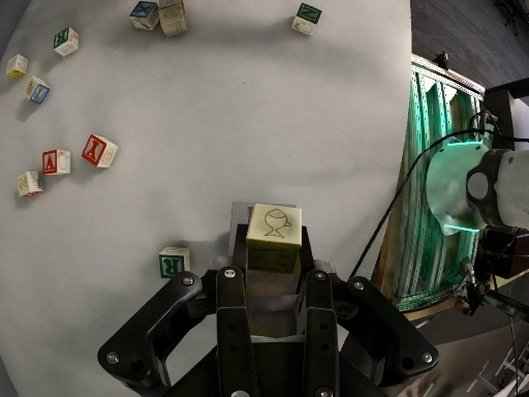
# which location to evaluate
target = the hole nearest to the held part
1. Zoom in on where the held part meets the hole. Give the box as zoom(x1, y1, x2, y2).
zoom(210, 190, 340, 320)
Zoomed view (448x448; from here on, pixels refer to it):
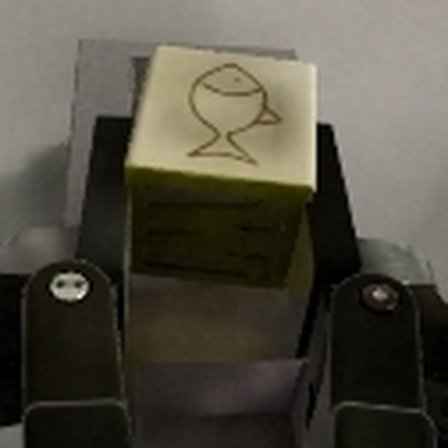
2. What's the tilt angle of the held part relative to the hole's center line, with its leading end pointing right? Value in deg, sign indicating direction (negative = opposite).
0
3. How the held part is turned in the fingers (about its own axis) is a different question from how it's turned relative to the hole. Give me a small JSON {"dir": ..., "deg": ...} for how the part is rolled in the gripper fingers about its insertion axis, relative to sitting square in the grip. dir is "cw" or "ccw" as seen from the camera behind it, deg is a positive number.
{"dir": "cw", "deg": 6}
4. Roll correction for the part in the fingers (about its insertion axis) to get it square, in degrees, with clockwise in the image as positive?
-6°
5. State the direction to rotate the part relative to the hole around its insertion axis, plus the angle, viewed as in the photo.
counterclockwise, 9°
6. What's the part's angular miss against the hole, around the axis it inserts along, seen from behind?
9 degrees clockwise
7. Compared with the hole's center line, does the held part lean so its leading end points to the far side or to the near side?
Far side
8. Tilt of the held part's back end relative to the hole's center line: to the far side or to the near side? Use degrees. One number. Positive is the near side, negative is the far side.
+8
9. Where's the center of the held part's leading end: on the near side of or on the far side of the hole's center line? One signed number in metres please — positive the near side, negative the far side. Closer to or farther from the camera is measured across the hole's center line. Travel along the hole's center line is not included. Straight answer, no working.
+0.009
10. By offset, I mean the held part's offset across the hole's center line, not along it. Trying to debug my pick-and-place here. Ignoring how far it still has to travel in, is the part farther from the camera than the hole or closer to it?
Closer
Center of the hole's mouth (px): (207, 231)
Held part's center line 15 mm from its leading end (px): (220, 168)
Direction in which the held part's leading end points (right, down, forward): [-0.08, 0.78, 0.62]
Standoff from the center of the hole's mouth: 0.012 m
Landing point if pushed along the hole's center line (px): (206, 261)
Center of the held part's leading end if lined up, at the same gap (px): (214, 189)
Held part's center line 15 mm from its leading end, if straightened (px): (222, 160)
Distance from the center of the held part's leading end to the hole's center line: 0.009 m
